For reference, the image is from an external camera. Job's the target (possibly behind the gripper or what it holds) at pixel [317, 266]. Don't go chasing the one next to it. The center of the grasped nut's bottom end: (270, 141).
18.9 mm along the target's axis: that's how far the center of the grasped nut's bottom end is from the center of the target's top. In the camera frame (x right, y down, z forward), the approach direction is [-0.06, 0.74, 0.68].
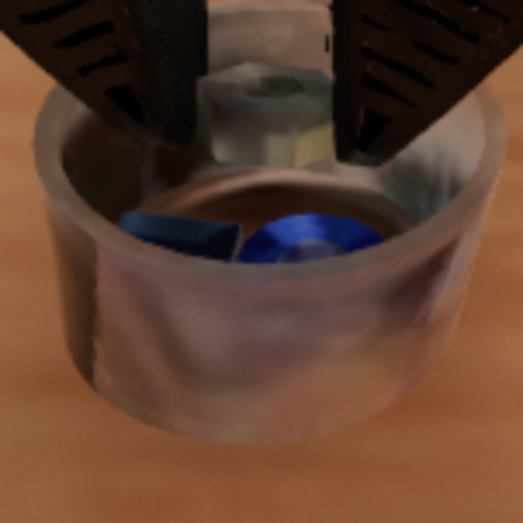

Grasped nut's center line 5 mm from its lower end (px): (271, 86)
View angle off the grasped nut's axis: 68 deg
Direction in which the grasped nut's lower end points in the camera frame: [-0.06, 0.89, 0.44]
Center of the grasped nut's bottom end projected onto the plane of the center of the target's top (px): (271, 299)
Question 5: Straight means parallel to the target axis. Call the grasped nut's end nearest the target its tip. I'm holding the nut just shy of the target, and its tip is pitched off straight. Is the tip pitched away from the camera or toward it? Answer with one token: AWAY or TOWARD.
TOWARD
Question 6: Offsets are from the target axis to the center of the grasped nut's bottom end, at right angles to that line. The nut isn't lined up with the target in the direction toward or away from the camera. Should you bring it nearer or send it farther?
Farther
